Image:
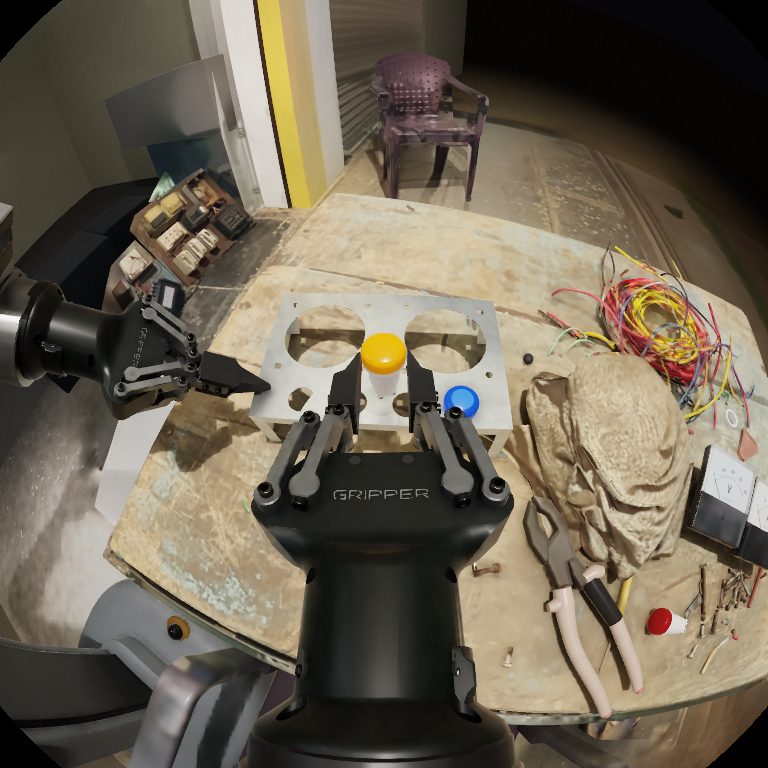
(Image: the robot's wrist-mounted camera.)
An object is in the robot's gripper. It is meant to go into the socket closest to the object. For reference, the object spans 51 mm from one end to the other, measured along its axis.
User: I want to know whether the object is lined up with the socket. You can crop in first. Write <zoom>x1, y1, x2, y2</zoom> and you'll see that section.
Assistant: <zoom>310, 310, 450, 450</zoom>
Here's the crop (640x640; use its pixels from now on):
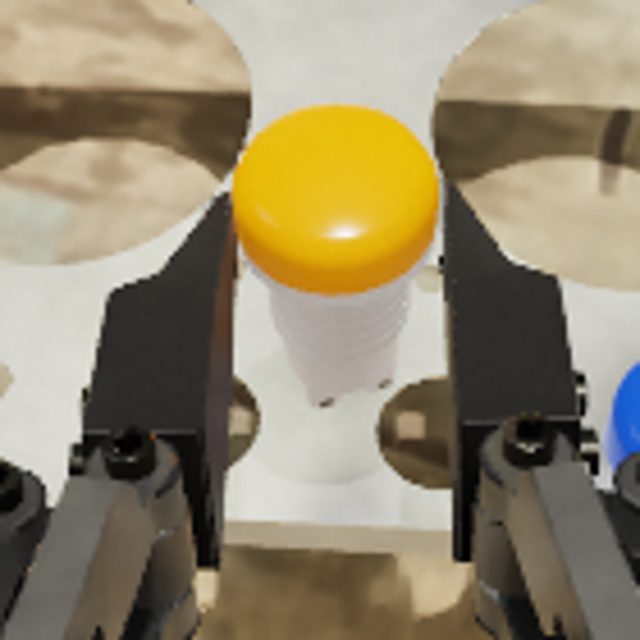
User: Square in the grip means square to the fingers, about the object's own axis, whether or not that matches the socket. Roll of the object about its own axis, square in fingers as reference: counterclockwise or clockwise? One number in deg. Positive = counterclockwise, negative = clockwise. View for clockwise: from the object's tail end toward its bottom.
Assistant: +20
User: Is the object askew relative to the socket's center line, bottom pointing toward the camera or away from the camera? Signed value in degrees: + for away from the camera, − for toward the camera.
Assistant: -2
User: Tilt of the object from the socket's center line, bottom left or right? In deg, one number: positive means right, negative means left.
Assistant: +1
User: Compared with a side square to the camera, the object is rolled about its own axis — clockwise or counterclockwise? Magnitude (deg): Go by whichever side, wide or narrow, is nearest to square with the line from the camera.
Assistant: 18 deg counterclockwise
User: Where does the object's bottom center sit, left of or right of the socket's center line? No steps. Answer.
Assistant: Left
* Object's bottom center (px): (342, 373)
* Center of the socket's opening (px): (441, 431)
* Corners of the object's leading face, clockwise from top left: (288, 358), (370, 331), (397, 389), (312, 417)
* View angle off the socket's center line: 28 deg
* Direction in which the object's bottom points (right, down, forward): [0.02, 0.55, 0.84]
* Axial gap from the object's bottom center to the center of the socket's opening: 19.7 mm
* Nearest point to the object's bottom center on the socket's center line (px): (447, 372)
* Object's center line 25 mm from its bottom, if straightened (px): (340, 285)
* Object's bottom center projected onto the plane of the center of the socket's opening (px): (343, 432)
